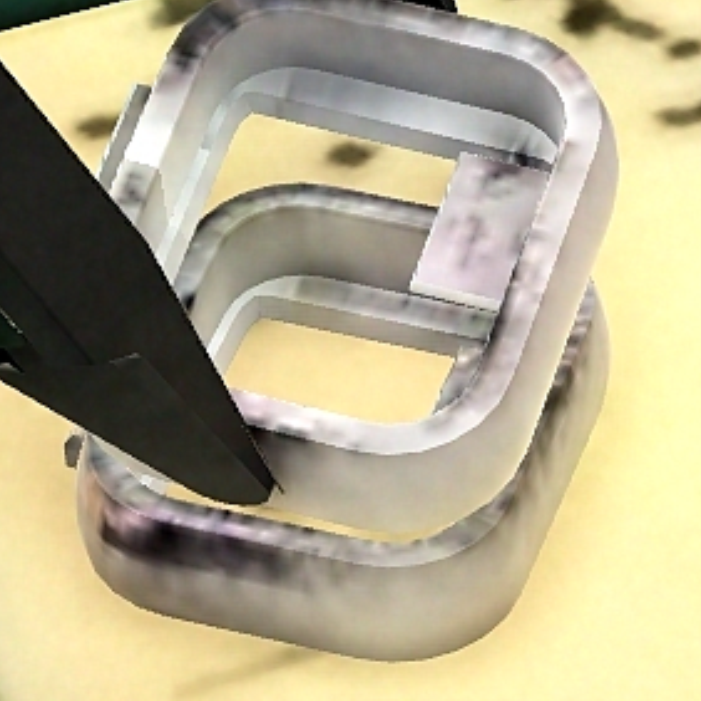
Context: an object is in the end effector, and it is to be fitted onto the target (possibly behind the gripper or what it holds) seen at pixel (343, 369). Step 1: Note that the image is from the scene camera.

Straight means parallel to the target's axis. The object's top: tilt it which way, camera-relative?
Away from the camera.
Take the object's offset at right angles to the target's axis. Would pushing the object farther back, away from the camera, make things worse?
No
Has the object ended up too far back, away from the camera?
No
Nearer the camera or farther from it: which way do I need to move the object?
Farther from it.
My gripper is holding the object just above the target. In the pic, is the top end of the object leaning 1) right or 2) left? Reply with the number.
2
